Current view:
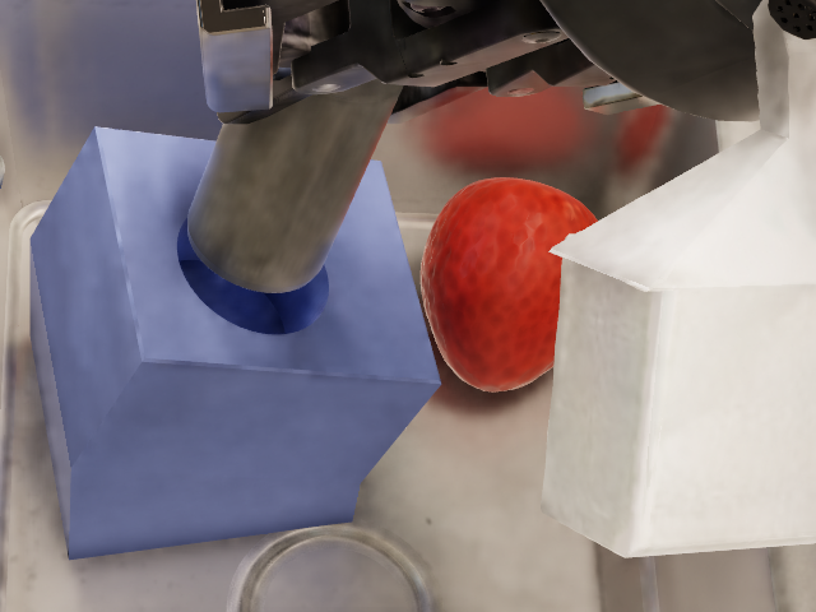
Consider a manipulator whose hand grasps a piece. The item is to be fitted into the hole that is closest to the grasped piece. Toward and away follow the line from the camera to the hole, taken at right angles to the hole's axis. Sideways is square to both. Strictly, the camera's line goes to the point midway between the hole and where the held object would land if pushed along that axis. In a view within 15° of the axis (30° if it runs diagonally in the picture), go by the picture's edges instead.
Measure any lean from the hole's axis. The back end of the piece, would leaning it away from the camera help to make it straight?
No

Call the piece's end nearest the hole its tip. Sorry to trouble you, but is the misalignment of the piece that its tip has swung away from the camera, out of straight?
No

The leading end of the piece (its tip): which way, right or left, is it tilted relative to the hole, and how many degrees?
Right, 9°

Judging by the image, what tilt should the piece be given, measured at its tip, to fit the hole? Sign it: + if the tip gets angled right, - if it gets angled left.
-9°

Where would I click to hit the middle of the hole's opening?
(253, 266)

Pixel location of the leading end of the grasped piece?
(252, 245)

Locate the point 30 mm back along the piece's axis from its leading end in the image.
(300, 132)

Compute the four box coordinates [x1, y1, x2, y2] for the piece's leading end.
[185, 197, 319, 295]

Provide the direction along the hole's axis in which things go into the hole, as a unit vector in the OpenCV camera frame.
[-0.44, 0.57, 0.70]

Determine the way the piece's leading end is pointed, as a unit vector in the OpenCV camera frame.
[-0.34, 0.70, 0.62]

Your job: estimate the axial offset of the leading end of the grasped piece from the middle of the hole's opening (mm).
5 mm

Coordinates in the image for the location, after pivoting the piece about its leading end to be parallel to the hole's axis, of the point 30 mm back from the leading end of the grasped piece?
(315, 153)

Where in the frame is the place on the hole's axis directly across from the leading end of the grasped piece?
(264, 251)

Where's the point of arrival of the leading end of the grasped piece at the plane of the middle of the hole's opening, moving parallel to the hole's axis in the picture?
(242, 260)
